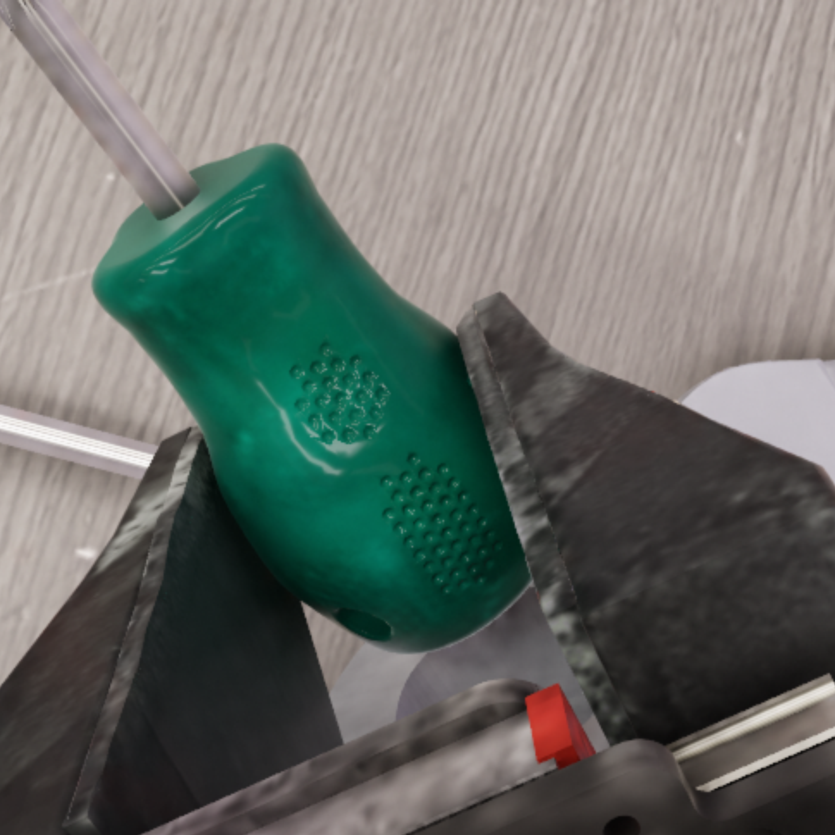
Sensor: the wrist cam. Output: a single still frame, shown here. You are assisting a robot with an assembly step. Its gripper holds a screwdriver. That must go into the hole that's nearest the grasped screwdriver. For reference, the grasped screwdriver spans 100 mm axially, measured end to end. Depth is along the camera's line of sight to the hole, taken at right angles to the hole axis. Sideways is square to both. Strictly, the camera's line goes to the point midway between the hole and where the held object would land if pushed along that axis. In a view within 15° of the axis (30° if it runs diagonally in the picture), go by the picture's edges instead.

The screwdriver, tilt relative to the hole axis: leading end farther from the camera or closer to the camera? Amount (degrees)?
closer, 2.8 degrees
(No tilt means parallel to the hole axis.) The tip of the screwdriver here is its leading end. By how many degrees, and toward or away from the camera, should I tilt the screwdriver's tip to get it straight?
2.8 degrees, away from the camera.
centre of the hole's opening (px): x=508, y=678
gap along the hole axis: 18 mm
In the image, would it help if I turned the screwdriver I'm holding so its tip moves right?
No
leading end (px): x=468, y=586
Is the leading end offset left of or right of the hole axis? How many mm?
right, 2 mm
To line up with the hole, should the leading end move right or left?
left
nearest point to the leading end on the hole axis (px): x=445, y=585
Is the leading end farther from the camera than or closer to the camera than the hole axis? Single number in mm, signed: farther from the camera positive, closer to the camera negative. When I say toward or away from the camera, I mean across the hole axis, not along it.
-3
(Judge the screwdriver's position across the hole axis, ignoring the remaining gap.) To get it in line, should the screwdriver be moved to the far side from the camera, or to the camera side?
To the far side from the camera, 3 mm.
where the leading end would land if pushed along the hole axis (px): x=531, y=680
